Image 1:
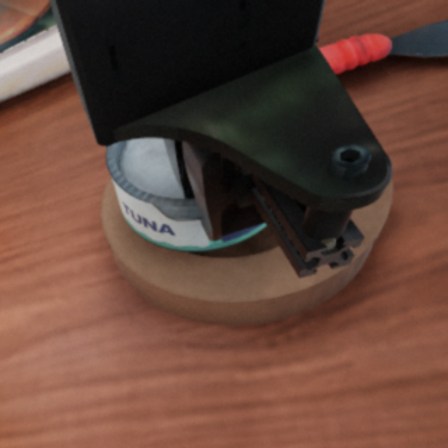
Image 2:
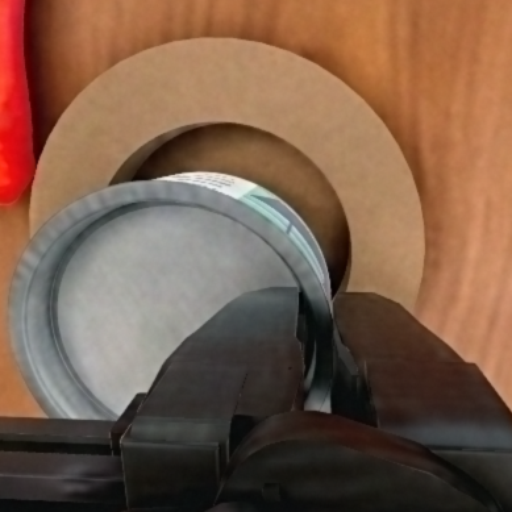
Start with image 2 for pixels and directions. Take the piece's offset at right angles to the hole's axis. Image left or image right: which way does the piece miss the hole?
Image left
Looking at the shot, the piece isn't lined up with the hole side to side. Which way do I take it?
Right
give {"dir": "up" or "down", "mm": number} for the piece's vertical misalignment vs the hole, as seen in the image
{"dir": "down", "mm": 10.1}
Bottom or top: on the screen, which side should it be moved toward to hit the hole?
top
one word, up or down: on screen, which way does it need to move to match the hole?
up
